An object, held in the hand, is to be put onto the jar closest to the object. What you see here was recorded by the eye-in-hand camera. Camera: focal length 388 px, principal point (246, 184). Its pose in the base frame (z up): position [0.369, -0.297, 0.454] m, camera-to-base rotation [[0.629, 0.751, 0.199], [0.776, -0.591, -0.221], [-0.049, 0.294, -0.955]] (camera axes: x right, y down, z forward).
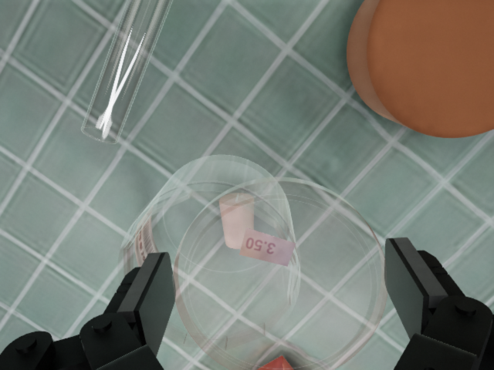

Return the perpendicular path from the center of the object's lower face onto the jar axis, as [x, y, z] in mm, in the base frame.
[-15.0, -25.7, 0.0]
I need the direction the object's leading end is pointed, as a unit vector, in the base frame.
[0.09, -0.06, -0.99]
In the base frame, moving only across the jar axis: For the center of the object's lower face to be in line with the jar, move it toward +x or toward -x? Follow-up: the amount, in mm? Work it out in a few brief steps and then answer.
Move to the right ≈ -28.8 mm, along [0.71, 0.71, 0.00]
Move further from the camera ≈ 7.5 mm, along [0.71, -0.71, 0.00]
x: -28.8 × 0.71 + 7.5 × 0.71 = -15.1 mm
=> -x, 15.1 mm
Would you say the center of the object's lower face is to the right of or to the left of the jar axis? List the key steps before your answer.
Leading end at (278, 276), jar at (208, 277)
Gap along the axis ≈ 5.2 mm
Pushed straight on, it lands at (277, 270)
Its miss has a component of 68.0 px to the right
Scale that way ≈ 2.36 px/mm
Offset = 68.0 / 2.36 = 28.8 mm
=> Right
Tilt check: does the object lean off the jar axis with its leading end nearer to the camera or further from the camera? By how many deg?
Further, 6°
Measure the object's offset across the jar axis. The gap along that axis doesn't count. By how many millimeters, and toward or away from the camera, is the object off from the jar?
7.5 mm toward the camera.
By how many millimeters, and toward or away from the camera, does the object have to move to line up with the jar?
7.5 mm away from the camera.
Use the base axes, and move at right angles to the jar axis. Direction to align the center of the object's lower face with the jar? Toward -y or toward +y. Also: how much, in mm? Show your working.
Move to the right ≈ -28.8 mm, along [0.71, 0.71, 0.00]
Move further from the camera ≈ 7.5 mm, along [0.71, -0.71, 0.00]
y: -28.8 × 0.71 + 7.5 × -0.71 = -25.8 mm
=> -y, 25.8 mm
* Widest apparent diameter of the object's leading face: 203 px
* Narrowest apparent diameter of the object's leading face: 189 px
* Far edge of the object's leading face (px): (265, 366)
